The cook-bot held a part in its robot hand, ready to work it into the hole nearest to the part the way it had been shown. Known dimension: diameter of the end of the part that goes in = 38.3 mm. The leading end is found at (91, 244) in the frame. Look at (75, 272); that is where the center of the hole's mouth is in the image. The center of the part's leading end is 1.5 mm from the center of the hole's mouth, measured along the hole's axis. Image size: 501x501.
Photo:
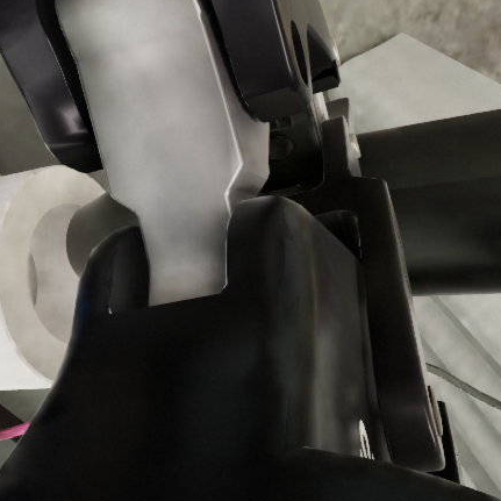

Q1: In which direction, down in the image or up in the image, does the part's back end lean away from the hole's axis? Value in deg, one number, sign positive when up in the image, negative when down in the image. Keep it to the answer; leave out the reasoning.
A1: -2
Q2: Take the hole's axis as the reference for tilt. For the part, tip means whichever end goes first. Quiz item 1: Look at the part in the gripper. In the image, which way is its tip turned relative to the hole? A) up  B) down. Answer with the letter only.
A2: A
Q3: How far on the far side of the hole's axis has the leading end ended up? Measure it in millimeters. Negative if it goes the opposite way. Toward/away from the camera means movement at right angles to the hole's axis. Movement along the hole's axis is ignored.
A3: 7
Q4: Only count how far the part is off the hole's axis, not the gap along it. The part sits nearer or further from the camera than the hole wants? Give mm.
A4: Further, 7 mm.
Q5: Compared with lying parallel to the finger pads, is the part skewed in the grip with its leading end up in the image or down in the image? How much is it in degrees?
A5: 0°
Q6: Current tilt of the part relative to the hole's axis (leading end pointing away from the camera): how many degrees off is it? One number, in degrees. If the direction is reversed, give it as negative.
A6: 6
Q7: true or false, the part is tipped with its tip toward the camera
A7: false
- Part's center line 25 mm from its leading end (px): (157, 237)
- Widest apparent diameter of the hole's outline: 142 px
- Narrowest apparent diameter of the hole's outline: 89 px
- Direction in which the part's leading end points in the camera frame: [-0.86, 0.13, 0.50]
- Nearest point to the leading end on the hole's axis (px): (80, 271)
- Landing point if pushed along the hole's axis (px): (87, 245)
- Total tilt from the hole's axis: 6°
